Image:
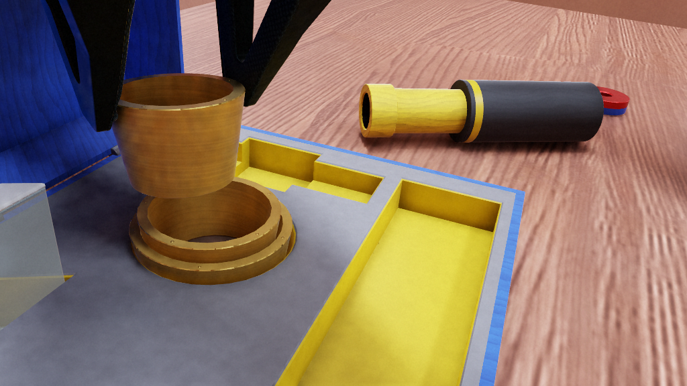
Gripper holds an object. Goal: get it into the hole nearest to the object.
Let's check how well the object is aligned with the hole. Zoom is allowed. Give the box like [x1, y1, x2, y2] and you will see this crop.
[0, 0, 330, 330]
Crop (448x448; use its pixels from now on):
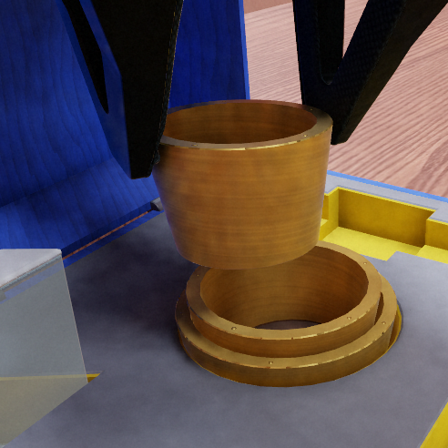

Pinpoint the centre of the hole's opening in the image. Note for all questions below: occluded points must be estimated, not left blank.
[286, 282]

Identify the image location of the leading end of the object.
[249, 240]

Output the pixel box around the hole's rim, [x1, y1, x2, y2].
[200, 243, 367, 329]

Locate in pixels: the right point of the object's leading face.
[319, 235]

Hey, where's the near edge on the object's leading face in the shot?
[249, 270]

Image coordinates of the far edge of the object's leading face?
[249, 214]

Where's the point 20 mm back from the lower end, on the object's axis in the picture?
[242, 163]

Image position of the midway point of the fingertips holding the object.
[235, 144]

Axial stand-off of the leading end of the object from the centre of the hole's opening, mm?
15.1 mm

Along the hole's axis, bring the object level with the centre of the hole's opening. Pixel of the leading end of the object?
[252, 292]

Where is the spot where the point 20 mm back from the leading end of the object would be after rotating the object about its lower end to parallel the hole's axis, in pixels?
[244, 165]

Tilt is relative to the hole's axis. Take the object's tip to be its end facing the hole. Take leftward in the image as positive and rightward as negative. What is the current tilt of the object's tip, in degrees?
-2°

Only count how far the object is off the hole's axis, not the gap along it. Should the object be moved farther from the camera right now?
Yes

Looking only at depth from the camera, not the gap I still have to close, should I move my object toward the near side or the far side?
Toward the far side.

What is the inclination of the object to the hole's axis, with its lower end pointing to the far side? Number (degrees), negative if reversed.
-5

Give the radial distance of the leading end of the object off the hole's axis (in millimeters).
9.3 mm
